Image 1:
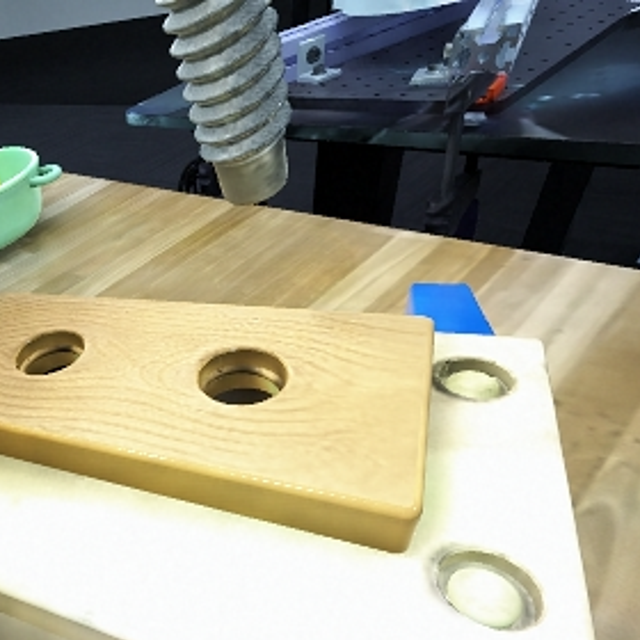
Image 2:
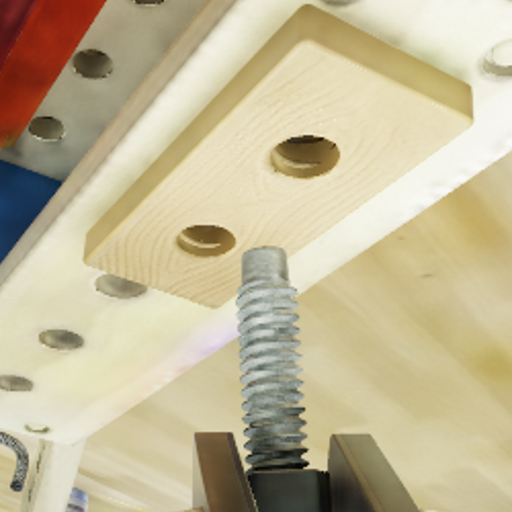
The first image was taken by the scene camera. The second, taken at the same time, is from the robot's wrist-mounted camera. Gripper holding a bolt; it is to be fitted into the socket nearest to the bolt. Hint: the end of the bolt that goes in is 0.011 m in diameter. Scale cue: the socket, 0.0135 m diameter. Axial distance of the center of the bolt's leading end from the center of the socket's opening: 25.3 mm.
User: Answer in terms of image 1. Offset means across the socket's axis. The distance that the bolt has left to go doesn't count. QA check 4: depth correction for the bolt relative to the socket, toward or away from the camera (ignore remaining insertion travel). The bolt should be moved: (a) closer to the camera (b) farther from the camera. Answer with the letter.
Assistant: a
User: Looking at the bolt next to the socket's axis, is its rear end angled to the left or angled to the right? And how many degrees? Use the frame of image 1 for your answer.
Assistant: Left, 10.2 deg
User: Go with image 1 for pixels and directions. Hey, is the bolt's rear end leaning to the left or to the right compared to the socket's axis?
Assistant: Left
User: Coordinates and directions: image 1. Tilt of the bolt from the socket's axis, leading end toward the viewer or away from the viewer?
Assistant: Away
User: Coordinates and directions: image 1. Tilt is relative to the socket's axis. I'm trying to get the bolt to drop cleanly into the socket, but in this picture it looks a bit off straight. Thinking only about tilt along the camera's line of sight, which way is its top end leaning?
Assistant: Toward the camera
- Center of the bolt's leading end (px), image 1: [255, 188]
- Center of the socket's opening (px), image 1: [241, 374]
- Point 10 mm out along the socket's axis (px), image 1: [239, 321]
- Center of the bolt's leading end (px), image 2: [263, 252]
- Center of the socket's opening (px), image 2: [304, 158]
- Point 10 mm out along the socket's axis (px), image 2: [304, 200]
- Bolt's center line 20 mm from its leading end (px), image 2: [270, 357]
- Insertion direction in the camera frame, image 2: [0.09, -0.92, 0.37]
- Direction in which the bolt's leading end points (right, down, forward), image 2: [-0.03, -0.98, 0.17]
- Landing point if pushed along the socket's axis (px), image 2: [267, 141]
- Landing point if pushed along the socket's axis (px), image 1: [257, 339]
